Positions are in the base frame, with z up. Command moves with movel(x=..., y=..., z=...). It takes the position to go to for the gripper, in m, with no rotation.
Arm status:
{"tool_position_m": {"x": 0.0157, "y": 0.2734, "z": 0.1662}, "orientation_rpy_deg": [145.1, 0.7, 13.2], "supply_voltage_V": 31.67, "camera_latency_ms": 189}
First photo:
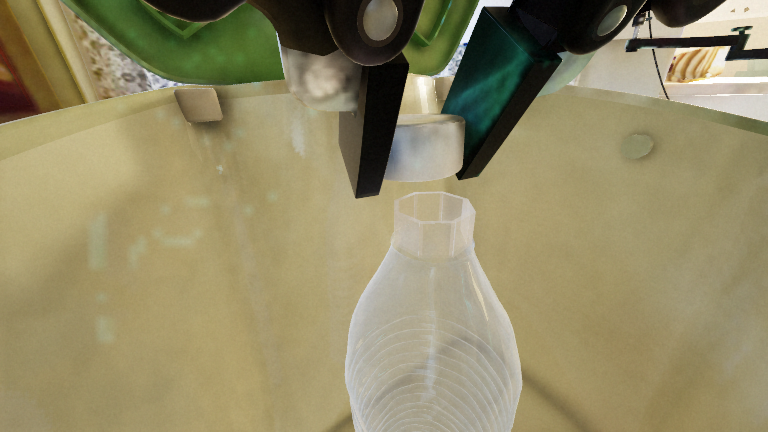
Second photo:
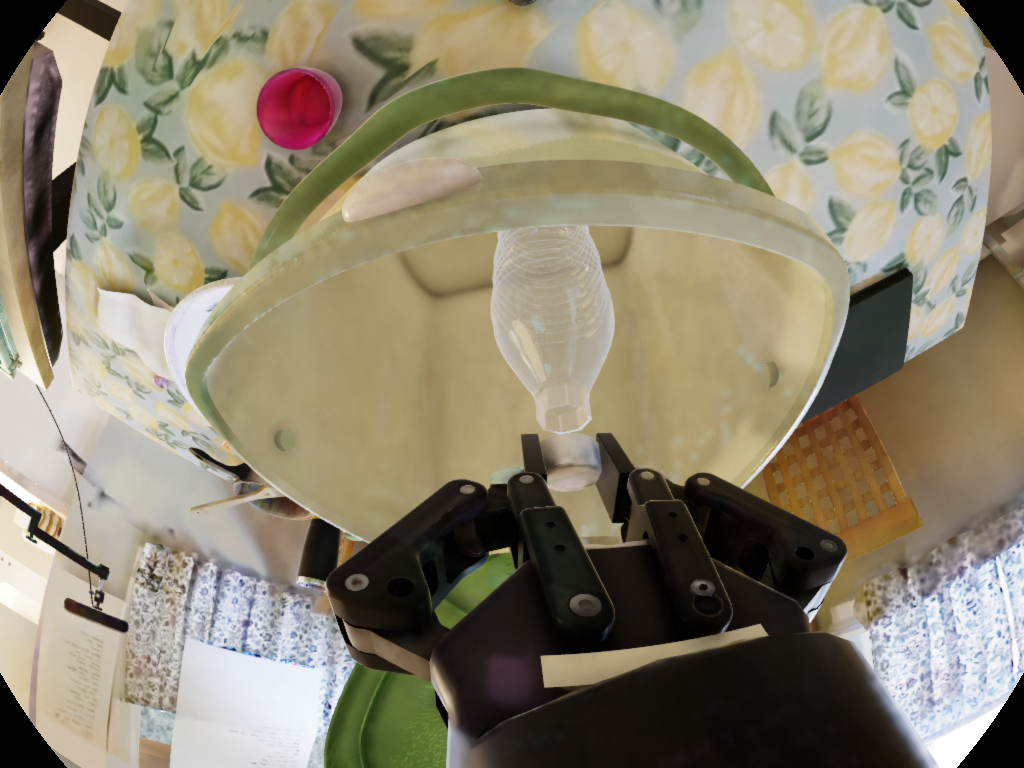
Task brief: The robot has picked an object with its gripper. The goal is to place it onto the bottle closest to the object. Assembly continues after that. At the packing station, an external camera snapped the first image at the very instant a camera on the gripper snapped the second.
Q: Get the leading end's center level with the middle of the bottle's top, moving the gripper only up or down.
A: movel(x=0.0157, y=0.2734, z=0.1578)
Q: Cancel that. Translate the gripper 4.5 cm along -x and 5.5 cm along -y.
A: movel(x=-0.0293, y=0.2184, z=0.1662)
